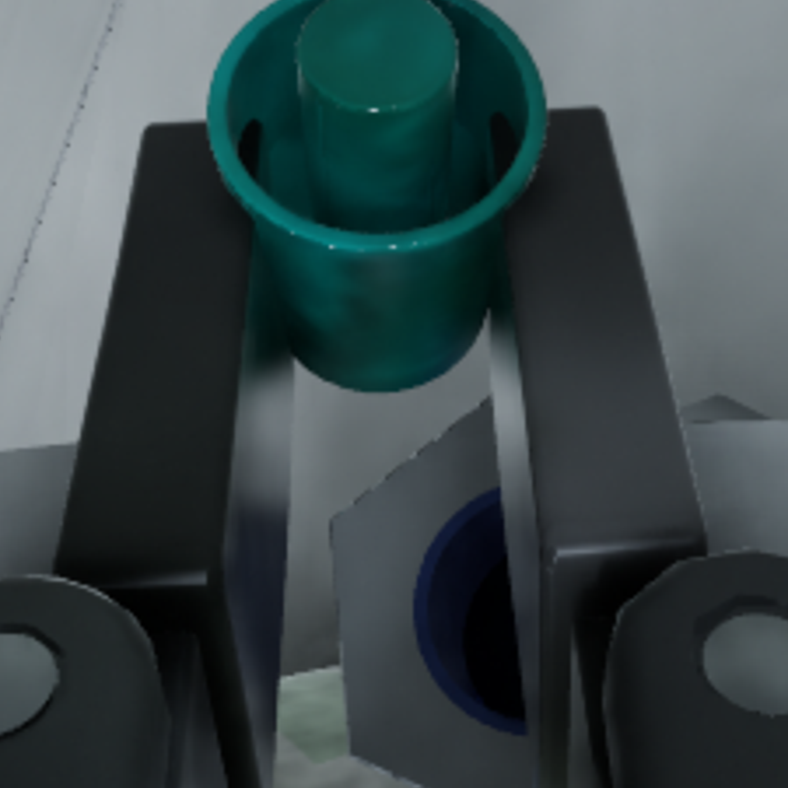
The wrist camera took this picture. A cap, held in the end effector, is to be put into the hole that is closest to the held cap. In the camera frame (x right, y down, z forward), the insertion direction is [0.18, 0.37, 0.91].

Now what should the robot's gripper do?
Swing the cap's tail end 13° left and 6° down in the image, pivoting on its leading end. Move the cap 7.0 mm right and 16.1 mm down in the image. Then guide it straight in.
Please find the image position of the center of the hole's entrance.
[539, 603]
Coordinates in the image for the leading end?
[379, 295]
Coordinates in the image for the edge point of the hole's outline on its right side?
[654, 599]
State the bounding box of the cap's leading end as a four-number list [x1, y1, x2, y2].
[268, 202, 489, 396]
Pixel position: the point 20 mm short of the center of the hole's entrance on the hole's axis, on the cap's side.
[501, 550]
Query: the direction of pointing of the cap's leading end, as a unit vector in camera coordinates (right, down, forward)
[-0.04, 0.47, 0.88]
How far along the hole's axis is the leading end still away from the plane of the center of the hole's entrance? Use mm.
Hard to tell from nearly end-on: about 24 to 38 mm. A side view would settle it.
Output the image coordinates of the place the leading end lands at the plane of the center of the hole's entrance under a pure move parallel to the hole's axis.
[455, 421]
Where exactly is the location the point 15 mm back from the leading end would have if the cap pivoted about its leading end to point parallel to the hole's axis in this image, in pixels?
[322, 202]
